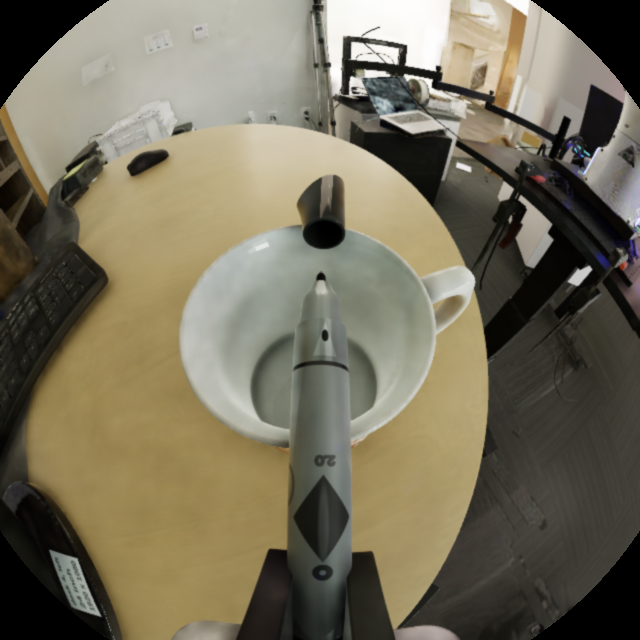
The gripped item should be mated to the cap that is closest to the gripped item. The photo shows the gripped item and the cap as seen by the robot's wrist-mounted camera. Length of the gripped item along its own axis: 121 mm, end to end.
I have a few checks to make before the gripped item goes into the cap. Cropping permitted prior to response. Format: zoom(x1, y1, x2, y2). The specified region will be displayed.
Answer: zoom(230, 180, 380, 330)
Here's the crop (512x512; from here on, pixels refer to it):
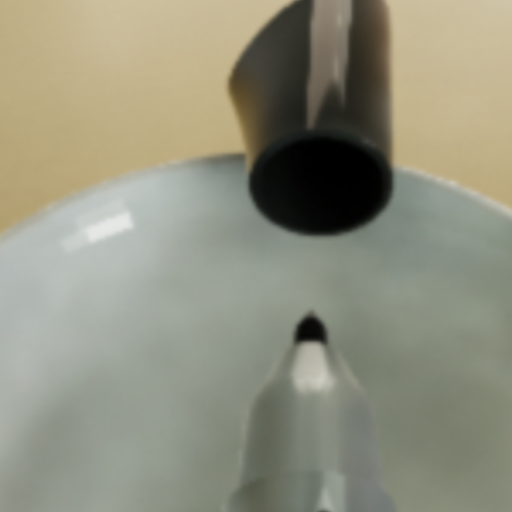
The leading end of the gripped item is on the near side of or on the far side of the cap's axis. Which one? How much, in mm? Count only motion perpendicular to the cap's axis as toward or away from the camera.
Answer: 2 mm to the far side
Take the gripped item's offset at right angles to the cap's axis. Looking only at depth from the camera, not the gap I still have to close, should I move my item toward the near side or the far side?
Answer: Toward the near side.
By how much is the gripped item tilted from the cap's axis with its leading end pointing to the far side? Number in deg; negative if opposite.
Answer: 1
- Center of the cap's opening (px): (321, 186)
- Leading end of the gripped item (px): (311, 309)
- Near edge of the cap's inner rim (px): (322, 136)
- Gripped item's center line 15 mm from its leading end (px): (310, 430)
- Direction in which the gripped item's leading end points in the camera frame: [0.01, -0.85, 0.53]
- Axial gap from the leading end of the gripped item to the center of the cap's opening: 17 mm
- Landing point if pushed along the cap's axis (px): (314, 201)
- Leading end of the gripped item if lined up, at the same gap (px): (318, 293)
